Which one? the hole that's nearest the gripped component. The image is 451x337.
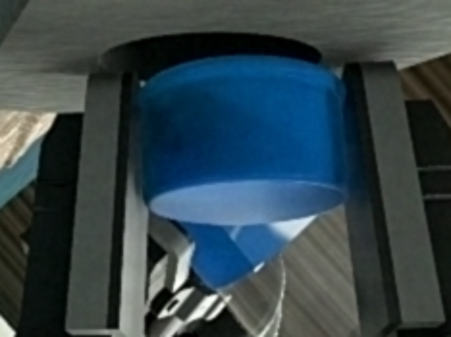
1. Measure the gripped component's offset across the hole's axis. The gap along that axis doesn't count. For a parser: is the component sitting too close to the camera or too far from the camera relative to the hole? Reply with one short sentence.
It is too far from the camera.

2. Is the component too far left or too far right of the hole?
right

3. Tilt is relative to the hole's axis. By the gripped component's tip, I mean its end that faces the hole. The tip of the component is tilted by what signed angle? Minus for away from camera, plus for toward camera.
-11°

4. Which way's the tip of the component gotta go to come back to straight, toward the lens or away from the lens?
Toward
